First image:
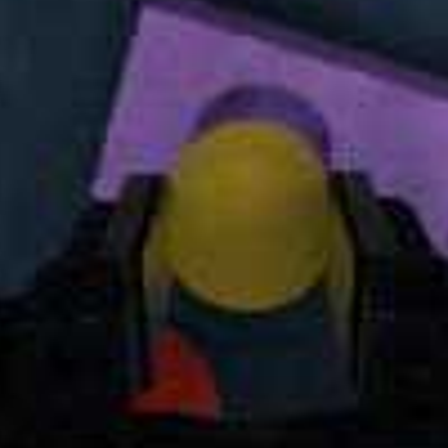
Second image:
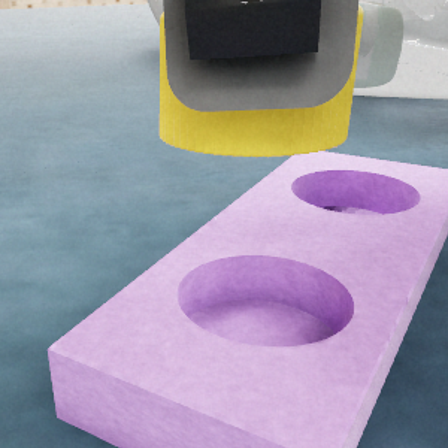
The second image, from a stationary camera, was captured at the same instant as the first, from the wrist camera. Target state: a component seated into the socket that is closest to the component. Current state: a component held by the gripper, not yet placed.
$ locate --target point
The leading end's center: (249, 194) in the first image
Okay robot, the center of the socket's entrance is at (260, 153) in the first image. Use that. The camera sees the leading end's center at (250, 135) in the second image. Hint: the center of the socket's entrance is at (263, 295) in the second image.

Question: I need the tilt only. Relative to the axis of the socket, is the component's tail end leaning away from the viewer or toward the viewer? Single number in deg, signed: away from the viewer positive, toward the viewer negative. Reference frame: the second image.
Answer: 4
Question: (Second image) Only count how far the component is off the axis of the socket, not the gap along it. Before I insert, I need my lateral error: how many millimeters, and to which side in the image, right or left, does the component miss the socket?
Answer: 4.7 mm, left
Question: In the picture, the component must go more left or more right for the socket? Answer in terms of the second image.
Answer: More right
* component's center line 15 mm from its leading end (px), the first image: (248, 231)
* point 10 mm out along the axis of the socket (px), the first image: (256, 172)
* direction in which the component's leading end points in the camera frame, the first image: [0.01, -0.37, 0.93]
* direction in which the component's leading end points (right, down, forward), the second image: [0.03, 0.88, 0.47]
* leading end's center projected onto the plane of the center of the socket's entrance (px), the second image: (238, 291)
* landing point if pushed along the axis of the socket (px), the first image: (260, 133)
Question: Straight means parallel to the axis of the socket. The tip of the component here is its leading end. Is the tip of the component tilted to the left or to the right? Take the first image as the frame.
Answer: The tip is tilted to the left.
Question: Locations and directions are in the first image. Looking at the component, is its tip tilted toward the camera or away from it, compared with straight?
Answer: away
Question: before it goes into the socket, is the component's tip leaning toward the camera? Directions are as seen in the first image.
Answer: no
